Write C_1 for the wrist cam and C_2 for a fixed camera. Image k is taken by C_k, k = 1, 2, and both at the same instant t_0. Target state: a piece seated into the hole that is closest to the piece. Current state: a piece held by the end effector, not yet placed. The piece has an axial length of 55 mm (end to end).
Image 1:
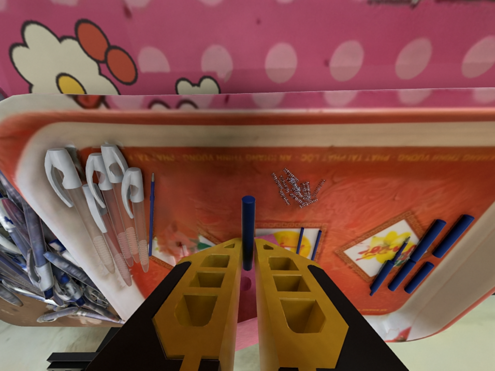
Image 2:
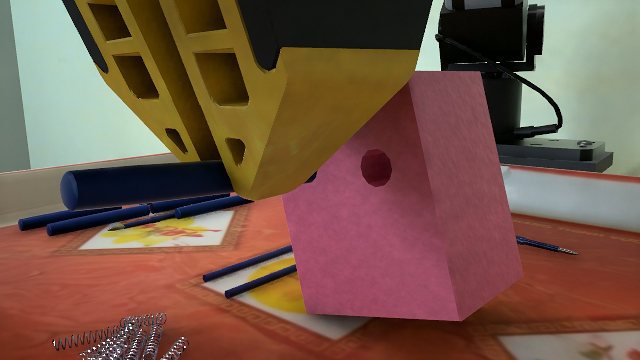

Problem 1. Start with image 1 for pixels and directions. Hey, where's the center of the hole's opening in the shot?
(244, 283)
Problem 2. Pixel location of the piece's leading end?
(247, 266)
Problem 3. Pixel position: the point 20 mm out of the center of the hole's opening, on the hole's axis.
(244, 266)
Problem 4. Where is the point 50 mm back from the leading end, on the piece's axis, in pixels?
(248, 206)
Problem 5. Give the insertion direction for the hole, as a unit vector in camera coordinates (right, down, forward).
[-0.01, 0.89, 0.45]
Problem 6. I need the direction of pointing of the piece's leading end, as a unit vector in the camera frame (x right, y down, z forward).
[-0.01, 0.86, 0.51]
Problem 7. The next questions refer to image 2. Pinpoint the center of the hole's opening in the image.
(375, 167)
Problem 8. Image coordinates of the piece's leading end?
(308, 168)
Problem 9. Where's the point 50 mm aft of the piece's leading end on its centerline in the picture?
(97, 188)
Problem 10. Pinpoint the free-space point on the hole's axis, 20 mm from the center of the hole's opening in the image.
(326, 178)
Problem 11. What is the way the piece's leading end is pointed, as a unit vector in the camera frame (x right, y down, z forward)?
[0.68, -0.08, 0.73]
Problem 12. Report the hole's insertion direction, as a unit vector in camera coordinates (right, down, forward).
[0.68, -0.15, 0.72]
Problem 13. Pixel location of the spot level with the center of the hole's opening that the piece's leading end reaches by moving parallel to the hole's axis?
(370, 157)
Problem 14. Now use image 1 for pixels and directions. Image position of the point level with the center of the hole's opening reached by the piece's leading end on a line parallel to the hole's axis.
(247, 287)
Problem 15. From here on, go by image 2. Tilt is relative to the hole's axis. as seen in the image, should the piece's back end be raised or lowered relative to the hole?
it should be lowered.
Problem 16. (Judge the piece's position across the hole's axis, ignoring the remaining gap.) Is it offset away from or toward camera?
Away
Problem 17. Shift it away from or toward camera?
Toward
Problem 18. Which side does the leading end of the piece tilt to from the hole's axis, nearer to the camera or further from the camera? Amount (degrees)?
Further, 1°
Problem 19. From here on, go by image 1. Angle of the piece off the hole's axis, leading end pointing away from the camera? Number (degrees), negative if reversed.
4
